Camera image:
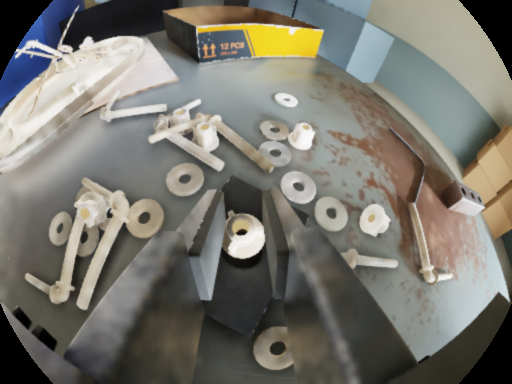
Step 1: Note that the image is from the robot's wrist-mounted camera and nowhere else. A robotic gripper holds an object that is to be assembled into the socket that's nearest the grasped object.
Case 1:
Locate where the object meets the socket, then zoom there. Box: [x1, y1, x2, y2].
[170, 170, 290, 290]
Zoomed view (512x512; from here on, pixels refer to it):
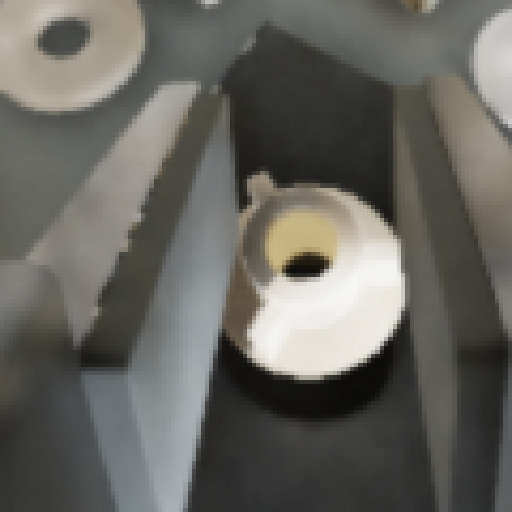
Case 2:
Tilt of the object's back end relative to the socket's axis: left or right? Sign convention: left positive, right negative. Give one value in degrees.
5
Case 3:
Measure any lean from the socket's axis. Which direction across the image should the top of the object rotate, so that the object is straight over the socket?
Right
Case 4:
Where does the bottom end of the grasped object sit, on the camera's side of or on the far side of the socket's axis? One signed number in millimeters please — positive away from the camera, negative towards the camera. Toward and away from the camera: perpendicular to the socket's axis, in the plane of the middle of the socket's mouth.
4.2
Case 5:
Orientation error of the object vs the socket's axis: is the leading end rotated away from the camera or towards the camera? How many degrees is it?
away, 8°
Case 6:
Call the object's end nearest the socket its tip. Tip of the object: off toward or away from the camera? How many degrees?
Away, 8°
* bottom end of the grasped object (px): (309, 282)
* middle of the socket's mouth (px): (311, 326)
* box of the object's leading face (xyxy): [214, 192, 405, 377]
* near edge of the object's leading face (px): (285, 374)
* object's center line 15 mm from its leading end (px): (303, 252)
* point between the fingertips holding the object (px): (313, 161)
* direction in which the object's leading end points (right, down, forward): [-0.03, 0.43, 0.90]
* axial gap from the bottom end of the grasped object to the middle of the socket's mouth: 4.1 mm
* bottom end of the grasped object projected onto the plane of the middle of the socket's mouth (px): (306, 292)
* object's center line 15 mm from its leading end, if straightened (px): (320, 238)
